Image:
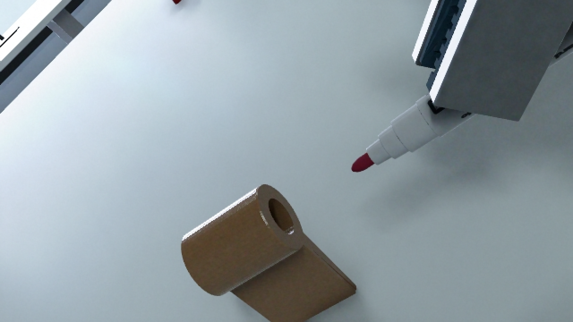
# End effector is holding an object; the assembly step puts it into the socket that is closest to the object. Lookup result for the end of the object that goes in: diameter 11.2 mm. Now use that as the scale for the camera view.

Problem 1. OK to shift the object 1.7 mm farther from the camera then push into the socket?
Yes. It's already straight, so go ahead.
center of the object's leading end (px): [352, 170]
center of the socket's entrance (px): [281, 216]
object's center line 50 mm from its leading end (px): [501, 70]
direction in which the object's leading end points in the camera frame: [-0.76, 0.54, 0.35]
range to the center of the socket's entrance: 19.3 cm
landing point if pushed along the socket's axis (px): [278, 216]
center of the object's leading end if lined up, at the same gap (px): [354, 170]
